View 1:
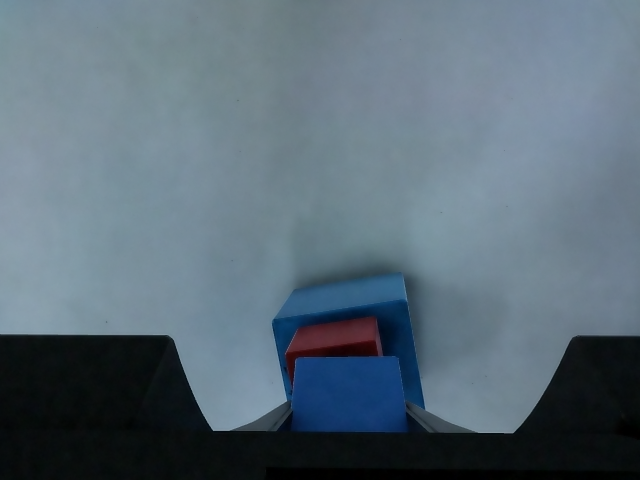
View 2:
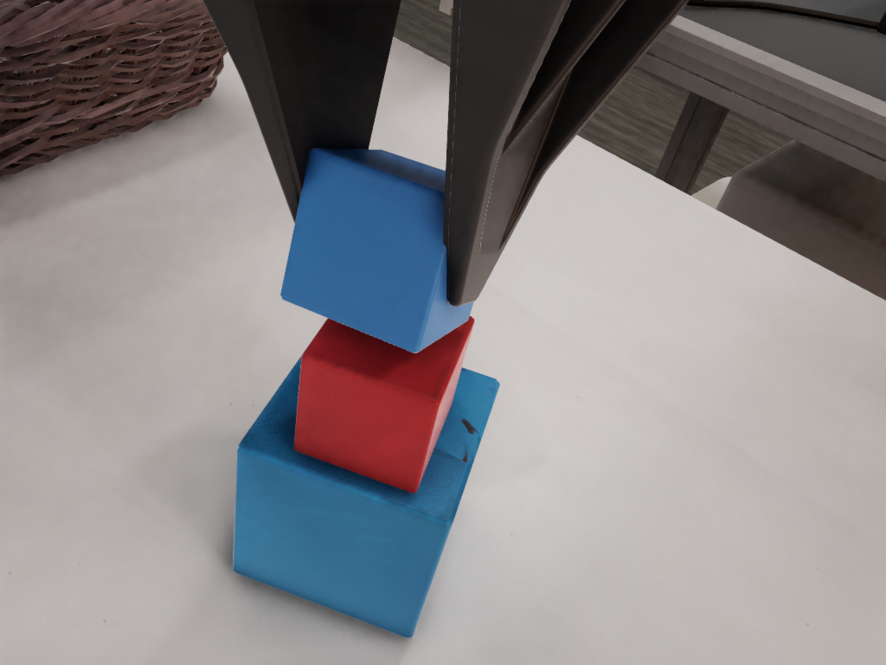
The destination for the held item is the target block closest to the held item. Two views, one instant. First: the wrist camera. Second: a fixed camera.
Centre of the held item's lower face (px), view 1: x=347, y=393
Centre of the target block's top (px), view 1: x=338, y=392
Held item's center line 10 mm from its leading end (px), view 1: x=347, y=419
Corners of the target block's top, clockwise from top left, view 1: x=283, y=353, x=375, y=339, x=392, y=432, x=302, y=443
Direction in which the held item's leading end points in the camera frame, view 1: [0.03, -0.47, 0.88]
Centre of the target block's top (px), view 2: x=394, y=334
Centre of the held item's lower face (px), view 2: x=379, y=311
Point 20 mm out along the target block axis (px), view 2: x=410, y=255
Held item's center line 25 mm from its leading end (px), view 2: x=410, y=190
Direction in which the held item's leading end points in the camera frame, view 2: [-0.27, 0.91, 0.32]
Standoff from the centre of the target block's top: 6.0 mm
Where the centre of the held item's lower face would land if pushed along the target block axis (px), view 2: x=375, y=333
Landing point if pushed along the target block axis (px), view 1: x=348, y=386
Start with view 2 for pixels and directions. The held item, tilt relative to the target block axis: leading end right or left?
Left
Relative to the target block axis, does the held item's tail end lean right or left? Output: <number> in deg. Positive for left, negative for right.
-4
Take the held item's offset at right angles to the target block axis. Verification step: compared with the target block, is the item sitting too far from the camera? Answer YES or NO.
NO
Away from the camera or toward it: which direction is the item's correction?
Away from the camera.
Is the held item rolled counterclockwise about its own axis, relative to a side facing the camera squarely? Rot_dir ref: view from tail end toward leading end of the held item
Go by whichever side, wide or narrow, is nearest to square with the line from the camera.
No
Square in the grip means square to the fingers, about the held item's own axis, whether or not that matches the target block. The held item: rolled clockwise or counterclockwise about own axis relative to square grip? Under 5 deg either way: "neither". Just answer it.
neither
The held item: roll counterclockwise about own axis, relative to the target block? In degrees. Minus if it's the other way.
-10
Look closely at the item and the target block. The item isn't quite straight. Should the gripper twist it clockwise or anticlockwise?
anticlockwise
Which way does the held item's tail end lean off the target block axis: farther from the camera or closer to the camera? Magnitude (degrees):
Farther, 20 deg
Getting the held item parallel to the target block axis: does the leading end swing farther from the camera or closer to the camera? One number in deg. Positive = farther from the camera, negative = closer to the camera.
20
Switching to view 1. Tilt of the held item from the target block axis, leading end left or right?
Left
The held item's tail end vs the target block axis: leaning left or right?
Right
